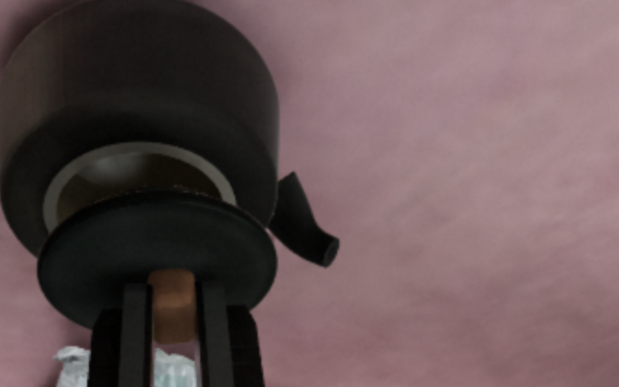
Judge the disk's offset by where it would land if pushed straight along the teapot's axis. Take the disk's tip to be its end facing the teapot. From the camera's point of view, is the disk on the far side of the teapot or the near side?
The near side

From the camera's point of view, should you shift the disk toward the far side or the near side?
The far side

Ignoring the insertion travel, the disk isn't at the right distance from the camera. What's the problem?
It's too close to the camera.

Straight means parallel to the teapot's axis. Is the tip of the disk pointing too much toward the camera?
Yes

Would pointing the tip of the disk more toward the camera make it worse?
Yes

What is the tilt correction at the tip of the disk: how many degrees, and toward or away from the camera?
3° away from the camera

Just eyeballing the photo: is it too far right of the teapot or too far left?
It's too far right.
